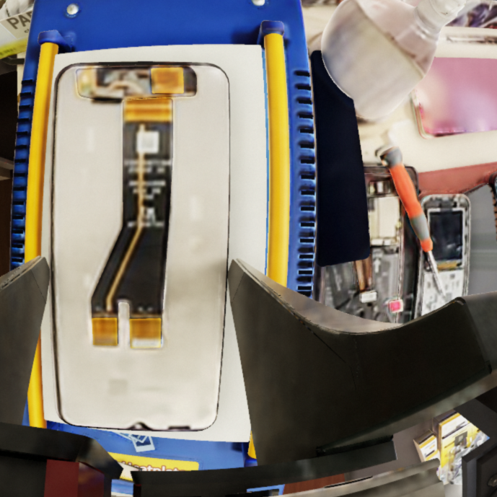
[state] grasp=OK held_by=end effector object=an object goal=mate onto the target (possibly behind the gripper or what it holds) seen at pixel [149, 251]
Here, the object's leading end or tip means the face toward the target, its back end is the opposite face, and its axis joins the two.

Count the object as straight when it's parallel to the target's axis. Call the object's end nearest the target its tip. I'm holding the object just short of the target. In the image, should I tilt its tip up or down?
Down
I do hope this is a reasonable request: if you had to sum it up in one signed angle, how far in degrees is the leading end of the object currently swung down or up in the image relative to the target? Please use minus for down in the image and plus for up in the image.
+3°
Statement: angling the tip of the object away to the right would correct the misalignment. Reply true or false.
true
